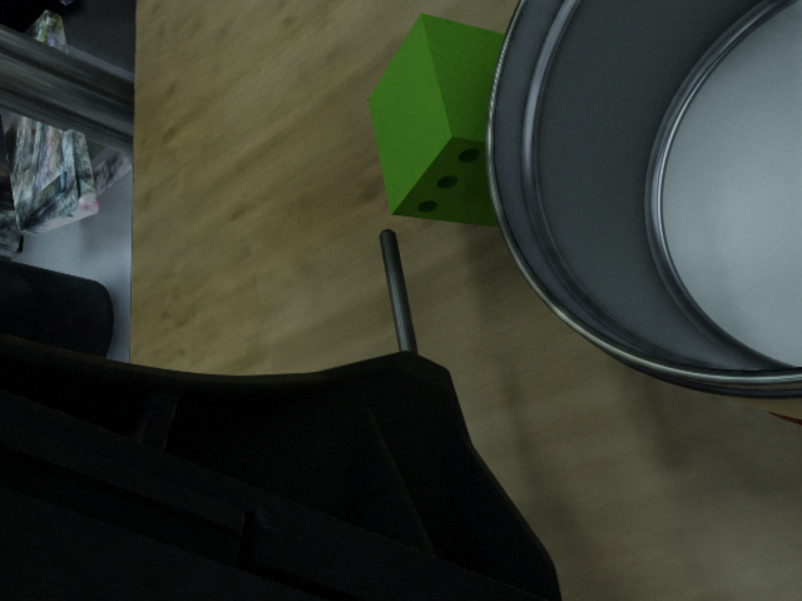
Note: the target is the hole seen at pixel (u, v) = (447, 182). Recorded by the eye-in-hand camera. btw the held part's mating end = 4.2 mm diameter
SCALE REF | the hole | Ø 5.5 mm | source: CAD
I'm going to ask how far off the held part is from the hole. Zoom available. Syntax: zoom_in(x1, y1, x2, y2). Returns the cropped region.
zoom_in(230, 110, 510, 390)
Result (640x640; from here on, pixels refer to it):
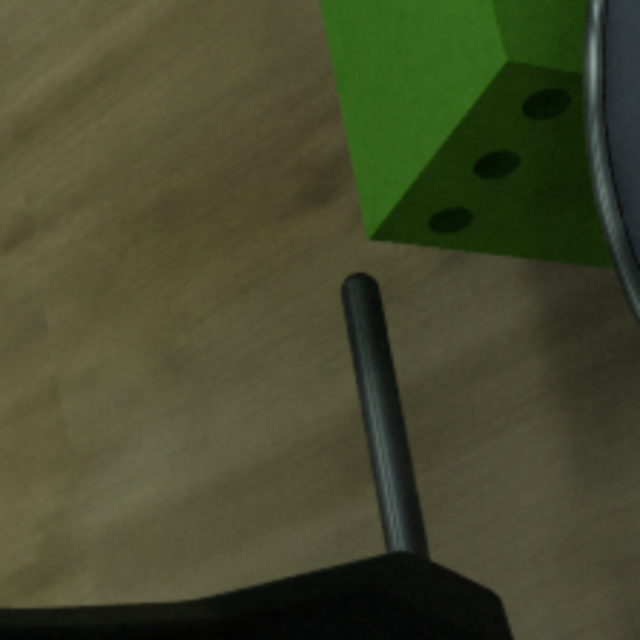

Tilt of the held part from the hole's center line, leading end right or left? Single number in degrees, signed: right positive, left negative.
+1

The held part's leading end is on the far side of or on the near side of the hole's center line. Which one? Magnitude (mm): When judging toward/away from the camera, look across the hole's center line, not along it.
near side, 7.4 mm

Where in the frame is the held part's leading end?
(357, 280)

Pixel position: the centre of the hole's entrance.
(496, 164)

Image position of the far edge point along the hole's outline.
(498, 178)

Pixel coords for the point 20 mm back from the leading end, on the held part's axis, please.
(388, 444)

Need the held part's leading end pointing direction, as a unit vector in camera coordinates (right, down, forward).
[-0.16, -0.89, 0.43]

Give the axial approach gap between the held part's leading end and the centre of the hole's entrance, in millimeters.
15.5 mm

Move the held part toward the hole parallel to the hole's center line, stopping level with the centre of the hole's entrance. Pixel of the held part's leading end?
(335, 163)

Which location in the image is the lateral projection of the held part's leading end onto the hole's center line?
(524, 278)

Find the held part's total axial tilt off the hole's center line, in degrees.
1°
